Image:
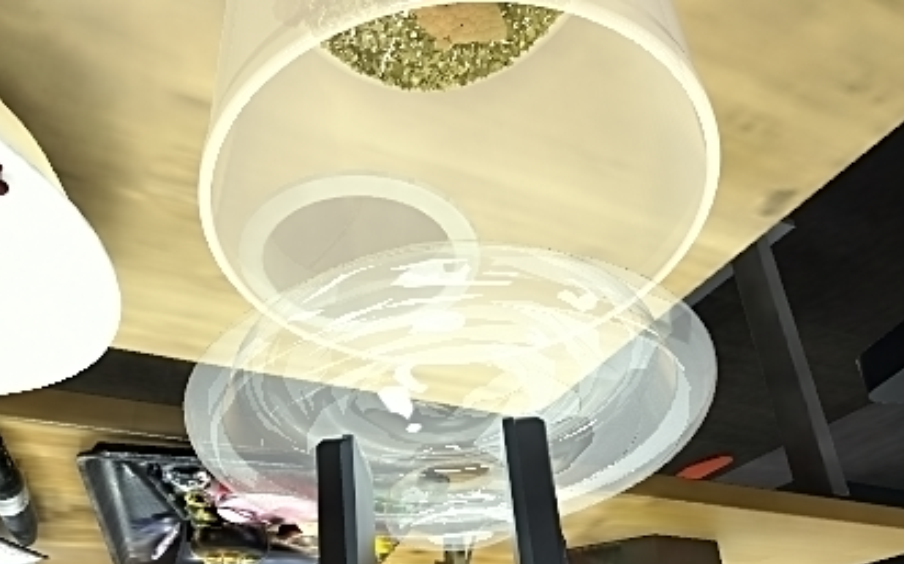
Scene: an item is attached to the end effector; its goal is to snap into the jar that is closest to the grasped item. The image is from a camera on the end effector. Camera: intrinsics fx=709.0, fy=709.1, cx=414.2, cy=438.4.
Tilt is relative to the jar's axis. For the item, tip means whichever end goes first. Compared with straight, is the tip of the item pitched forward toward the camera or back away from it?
The tip is pitched back away from the camera.
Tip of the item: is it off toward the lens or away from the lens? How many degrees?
Away from the lens, 4°
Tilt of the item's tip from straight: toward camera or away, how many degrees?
Away, 4°
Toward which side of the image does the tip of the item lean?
Left
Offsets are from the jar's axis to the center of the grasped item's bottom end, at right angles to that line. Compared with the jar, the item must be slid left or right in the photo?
Right
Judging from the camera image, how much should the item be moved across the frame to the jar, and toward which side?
4 mm toward the right
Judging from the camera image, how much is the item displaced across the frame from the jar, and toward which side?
4 mm toward the left
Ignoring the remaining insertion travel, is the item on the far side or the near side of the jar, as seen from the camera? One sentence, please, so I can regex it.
It is on the far side.
